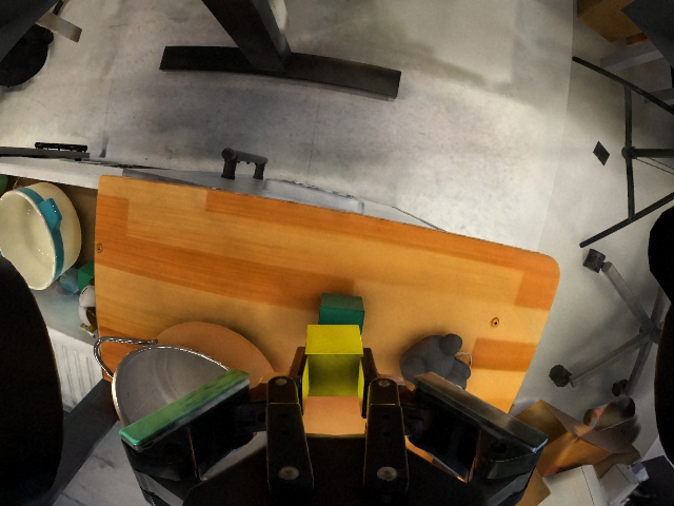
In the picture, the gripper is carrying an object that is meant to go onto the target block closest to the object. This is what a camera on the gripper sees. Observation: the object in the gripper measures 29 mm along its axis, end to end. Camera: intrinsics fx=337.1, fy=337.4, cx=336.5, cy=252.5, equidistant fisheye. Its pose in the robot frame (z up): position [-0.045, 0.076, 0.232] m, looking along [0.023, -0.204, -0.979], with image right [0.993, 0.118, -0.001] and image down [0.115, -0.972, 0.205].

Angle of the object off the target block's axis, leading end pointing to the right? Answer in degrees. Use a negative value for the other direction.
-2
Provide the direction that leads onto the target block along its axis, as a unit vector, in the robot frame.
[0.00, 0.00, -1.00]
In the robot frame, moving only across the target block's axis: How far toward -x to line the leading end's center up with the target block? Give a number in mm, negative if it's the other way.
-4.5
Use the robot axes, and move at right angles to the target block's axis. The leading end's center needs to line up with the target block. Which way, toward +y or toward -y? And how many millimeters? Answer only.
-y, 1.0 mm
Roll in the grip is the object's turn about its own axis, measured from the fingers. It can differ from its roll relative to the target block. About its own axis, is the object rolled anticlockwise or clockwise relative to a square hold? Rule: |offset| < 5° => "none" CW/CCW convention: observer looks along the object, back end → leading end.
none
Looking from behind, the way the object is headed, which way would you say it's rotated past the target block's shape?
Counterclockwise.
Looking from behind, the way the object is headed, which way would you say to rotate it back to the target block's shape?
Clockwise.
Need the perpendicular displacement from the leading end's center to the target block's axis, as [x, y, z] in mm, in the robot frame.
[4.5, -1.0, 0.0]
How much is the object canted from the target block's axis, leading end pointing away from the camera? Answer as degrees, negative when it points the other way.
-6
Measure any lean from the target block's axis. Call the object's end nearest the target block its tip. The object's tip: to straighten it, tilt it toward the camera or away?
Away, by 6°.
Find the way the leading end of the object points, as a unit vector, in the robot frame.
[-0.04, 0.11, -0.99]
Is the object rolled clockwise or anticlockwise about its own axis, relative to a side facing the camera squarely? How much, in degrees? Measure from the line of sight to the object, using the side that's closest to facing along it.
clockwise, 2°
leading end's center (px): [332, 345]
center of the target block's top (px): [340, 329]
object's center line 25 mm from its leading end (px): [333, 371]
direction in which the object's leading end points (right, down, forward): [-0.03, -0.31, 0.95]
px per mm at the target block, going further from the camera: 1.4
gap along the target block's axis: 26.0 mm
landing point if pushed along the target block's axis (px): [333, 327]
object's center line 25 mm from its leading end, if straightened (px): [332, 367]
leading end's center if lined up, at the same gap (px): [340, 347]
